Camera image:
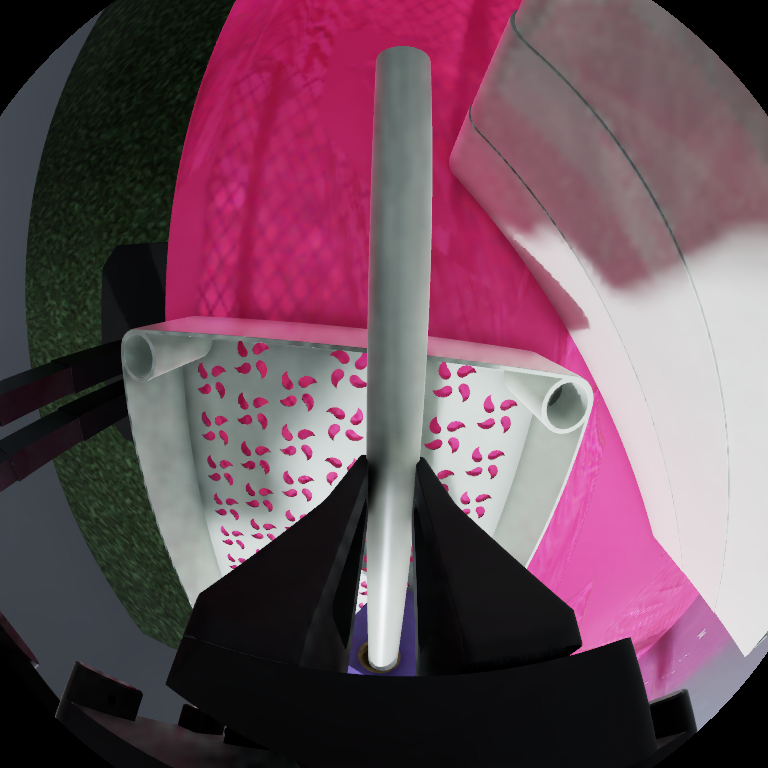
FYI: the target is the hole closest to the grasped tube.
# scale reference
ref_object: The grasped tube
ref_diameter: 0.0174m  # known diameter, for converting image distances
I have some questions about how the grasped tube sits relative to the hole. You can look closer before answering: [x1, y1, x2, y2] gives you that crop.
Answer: [320, 580, 430, 690]
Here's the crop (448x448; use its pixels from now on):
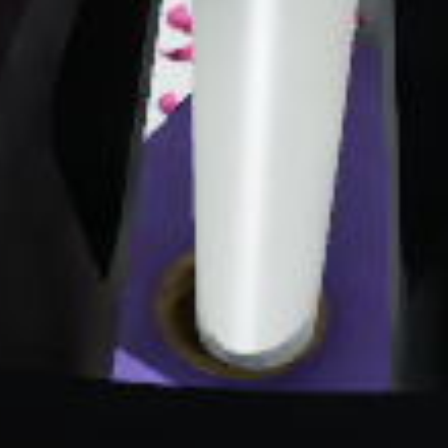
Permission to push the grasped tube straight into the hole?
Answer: Not yet. Swing the grasped tube's rear end 5° right, pivoting on its leading end. Shift the grasped tube 2.6 mm left and 2.6 mm to the far side. Then guide it straight in.
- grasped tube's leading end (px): (255, 321)
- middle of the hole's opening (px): (241, 308)
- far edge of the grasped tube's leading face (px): (267, 276)
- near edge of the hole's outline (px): (226, 365)
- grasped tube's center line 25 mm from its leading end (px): (260, 252)
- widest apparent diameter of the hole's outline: 144 px
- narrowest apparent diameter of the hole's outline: 115 px
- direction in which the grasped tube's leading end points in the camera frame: [-0.02, 0.96, 0.28]
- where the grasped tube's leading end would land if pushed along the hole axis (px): (255, 324)
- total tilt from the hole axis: 5°
